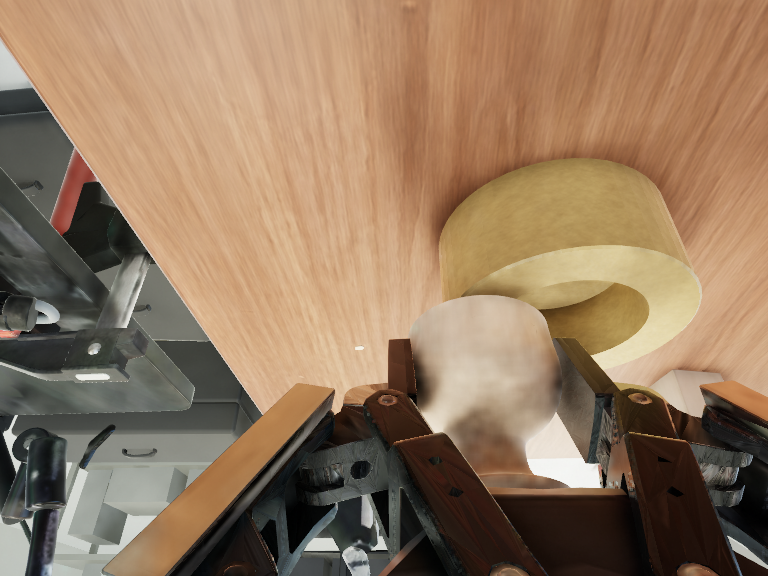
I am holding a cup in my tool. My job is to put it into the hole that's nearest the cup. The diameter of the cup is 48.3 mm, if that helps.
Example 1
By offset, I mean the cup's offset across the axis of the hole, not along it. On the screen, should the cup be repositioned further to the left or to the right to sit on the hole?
It should be repositioned further to the right.
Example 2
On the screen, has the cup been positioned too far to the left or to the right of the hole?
It has been positioned too far to the left.
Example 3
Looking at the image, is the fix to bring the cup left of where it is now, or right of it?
The fix is to bring it right.
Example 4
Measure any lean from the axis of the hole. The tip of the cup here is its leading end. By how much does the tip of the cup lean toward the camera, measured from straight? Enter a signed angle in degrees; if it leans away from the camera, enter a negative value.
-3°
